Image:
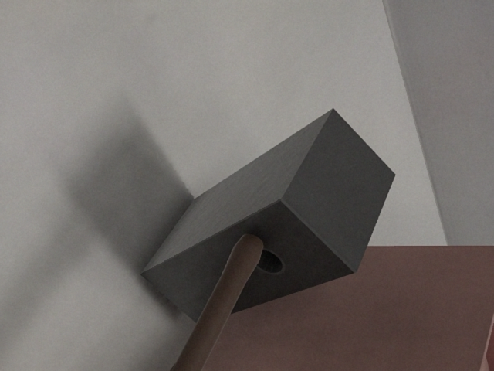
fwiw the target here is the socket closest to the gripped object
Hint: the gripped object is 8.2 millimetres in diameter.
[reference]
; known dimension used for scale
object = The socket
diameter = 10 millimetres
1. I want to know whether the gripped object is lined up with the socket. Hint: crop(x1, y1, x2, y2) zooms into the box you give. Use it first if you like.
crop(180, 190, 330, 340)
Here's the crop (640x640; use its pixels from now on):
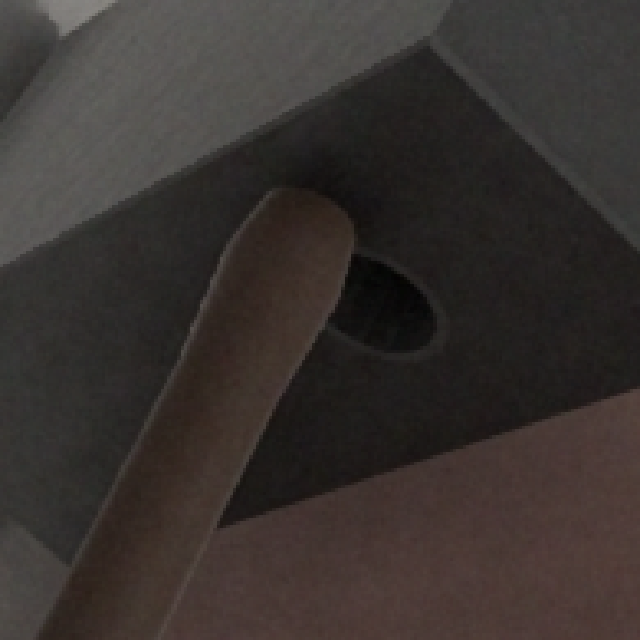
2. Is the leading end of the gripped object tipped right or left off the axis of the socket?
left
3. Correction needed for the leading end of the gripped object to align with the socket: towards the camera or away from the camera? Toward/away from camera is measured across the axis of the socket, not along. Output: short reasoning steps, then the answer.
Leading end at [309, 220], socket at [370, 303]
Gap along the axis ≈ 1.5 mm
Pushed straight in, it lands at [318, 205]
Its miss has a component of 59.5 px towards the camera
Scale that way ≈ 8.29 px/mm
Offset = 59.5 / 8.29 = 7.2 mm
=> away
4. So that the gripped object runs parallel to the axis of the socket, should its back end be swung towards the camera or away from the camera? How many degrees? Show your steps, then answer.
If it were straight, the gripped object would be seen about 55° from end-on
It's seen about 56° from end-on
Its back end leans 56 - 55 = 1° away from the camera, so its leading end points towards the camera
=> towards, 1 deg
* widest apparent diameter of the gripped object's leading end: 106 px
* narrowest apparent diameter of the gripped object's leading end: 59 px
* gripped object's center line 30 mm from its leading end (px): [120, 589]
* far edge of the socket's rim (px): [349, 337]
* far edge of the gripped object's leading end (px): [295, 246]
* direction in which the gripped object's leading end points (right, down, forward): [0.39, -0.68, 0.63]
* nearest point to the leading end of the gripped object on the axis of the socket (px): [362, 318]
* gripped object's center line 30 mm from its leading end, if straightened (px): [104, 575]
